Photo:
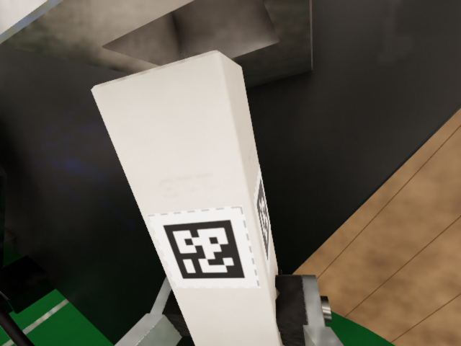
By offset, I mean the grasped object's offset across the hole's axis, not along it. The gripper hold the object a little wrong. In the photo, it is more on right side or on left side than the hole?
Left side
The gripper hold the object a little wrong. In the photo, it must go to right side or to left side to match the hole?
Right side
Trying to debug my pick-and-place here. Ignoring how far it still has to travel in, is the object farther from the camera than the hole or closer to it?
Farther
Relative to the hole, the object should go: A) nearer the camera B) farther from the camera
A
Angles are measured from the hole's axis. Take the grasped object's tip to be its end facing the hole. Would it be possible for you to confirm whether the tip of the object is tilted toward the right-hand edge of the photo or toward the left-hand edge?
It is tilted toward the left-hand edge.
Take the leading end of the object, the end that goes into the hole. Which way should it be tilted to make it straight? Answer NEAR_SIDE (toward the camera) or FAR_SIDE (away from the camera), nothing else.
FAR_SIDE
